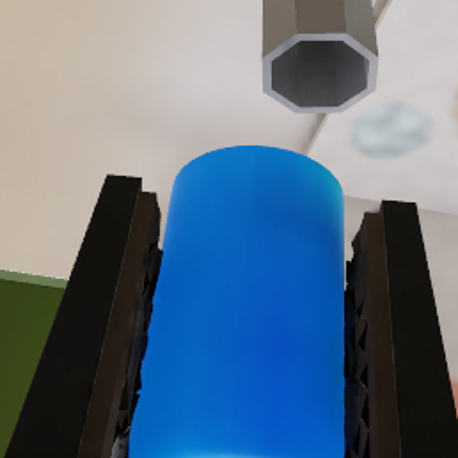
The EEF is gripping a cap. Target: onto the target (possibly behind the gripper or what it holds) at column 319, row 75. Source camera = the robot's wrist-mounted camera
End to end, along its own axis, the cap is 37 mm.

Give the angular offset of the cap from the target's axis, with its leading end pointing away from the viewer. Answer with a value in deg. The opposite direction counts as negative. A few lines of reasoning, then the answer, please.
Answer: If it were straight, the cap would be seen about 55° from end-on
It's seen about 57° from end-on
Its back end leans 57 - 55 = 2° away from the viewer, so its leading end points toward the viewer
Answer: -2

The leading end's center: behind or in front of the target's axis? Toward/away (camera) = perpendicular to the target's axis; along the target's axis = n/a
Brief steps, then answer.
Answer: Leading end at (258, 195), target at (319, 75)
Gap along the axis ≈ 18.7 mm
Pushed straight on, it lands at (260, 95)
Its miss has a component of 19.7 px away from the viewer
Scale that way ≈ 4.4 px/mm
Offset = 19.7 / 4.4 = 4.5 mm
Answer: Behind

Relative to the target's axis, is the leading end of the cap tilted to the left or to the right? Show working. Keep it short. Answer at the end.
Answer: Leading end at (258, 195)
30 mm back along its center line: (239, 420)
If it were straight, that would be at (254, 416)
The difference has a component of 15.2 px to the left
At about 8.79 px/mm, that's 15.2 / 8.79 = 1.7 mm
Its back end leans asin(1.7 / 30) = 3° that way, so its leading end points to the right
Answer: Right

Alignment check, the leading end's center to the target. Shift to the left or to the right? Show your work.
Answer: Leading end at (258, 195), target at (319, 75)
Gap along the axis ≈ 18.7 mm
Pushed straight on, it lands at (260, 95)
Its miss has a component of 60.0 px to the left
Scale that way ≈ 6.46 px/mm
Offset = 60.0 / 6.46 = 9.3 mm
Answer: Right
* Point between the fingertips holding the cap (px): (253, 263)
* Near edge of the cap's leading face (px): (254, 143)
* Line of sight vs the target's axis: 47°
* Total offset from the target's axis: 10.3 mm
